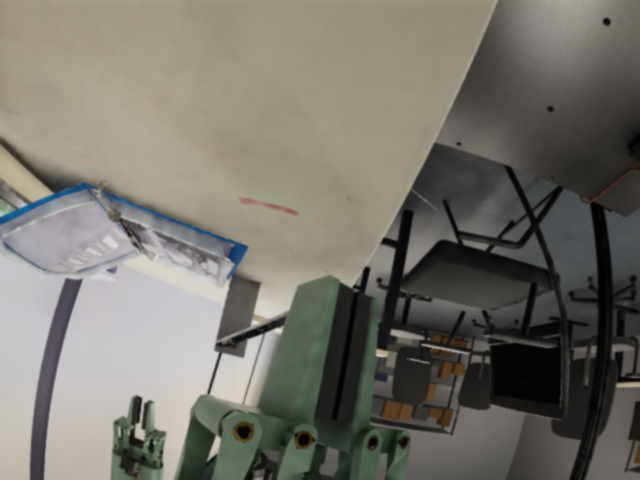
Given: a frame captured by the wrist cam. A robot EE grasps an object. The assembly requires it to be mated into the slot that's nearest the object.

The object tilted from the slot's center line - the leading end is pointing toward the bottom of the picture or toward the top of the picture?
down

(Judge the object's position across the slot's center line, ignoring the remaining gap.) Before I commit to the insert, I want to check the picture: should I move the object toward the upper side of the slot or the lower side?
Move it toward the lower side in the picture.

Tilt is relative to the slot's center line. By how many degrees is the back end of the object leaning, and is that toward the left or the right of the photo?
21°, toward the right.

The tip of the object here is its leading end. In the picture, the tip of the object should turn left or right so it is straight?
right

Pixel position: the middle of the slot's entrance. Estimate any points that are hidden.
(229, 345)

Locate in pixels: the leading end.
(219, 344)

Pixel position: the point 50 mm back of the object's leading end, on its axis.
(251, 332)

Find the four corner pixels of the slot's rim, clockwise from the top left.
(222, 340), (237, 344), (236, 349), (221, 346)

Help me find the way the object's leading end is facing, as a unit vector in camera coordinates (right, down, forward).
[-0.65, 0.43, 0.63]

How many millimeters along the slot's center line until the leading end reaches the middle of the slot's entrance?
Unclear when looking along the axis: roughly 0 to 23 mm. A side view would settle it.

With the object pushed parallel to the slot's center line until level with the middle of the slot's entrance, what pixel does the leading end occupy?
(219, 342)
